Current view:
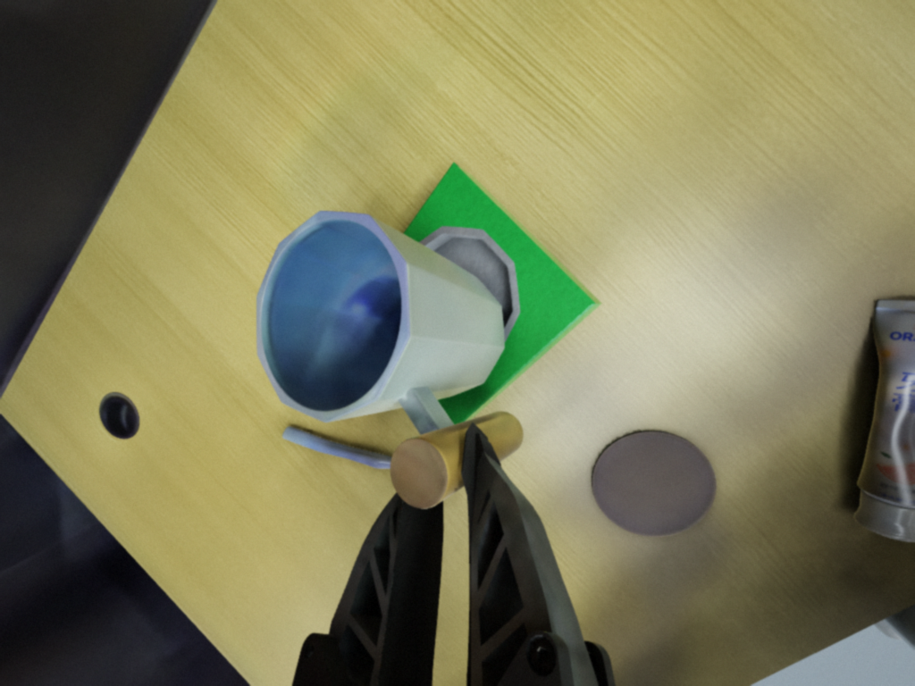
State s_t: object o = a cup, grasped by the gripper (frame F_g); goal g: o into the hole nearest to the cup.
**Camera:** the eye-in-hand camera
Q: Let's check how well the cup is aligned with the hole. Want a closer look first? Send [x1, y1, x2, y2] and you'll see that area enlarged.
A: [230, 110, 590, 470]
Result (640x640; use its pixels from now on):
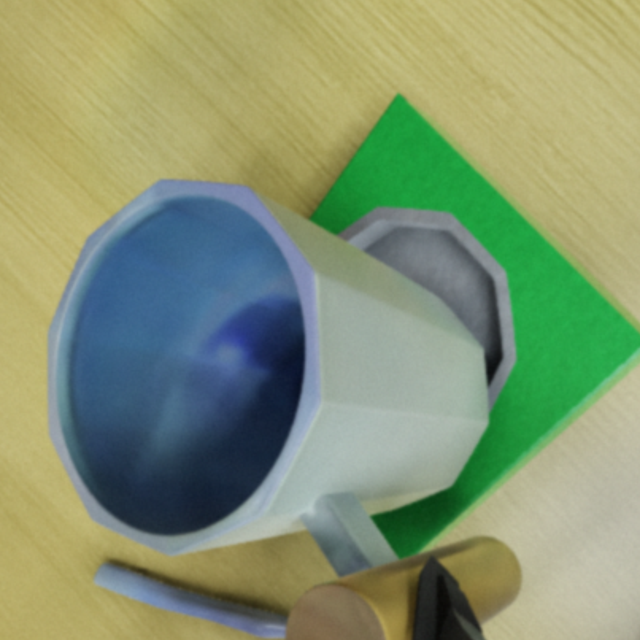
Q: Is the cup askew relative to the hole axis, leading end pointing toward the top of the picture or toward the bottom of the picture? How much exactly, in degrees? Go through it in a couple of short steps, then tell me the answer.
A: Leading end at (386, 397)
50 mm back along its center line: (307, 385)
If it were straight, that would be at (301, 410)
The difference has a component of 25.3 px toward the top of the picture
At about 3.37 px/mm, that's 25.3 / 3.37 = 7.5 mm
Its back end leans asin(7.5 / 50) = 9° that way, so its leading end points toward the bottom of the picture
So: Down, 9°
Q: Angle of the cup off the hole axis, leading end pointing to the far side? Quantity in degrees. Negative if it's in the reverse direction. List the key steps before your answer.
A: Leading end at (386, 397)
50 mm back along its center line: (307, 385)
If it were straight, that would be at (301, 410)
The difference has a component of 6.0 px to the near side
At about 2.69 px/mm, that's 6.0 / 2.69 = 2.2 mm
Its back end leans asin(2.2 / 50) = 3° that way, so its leading end points to the far side
So: 3
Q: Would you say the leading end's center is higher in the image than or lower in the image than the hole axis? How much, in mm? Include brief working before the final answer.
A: Leading end at (386, 397), hole at (394, 336)
Gap along the axis ≈ 8.7 mm
Pushed straight in, it lands at (398, 396)
Its miss has a component of 59.5 px toward the bottom of the picture
Scale that way ≈ 2.65 px/mm
Offset = 59.5 / 2.65 = 22.5 mm
So: Lower, 22.5 mm
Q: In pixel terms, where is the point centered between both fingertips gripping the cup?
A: (391, 571)
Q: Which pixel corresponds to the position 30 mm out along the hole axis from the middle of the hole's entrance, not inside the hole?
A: (349, 336)
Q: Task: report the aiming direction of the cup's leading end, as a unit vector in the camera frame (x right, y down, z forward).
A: [0.44, 0.05, 0.89]
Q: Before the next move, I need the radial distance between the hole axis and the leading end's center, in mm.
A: 22.5 mm
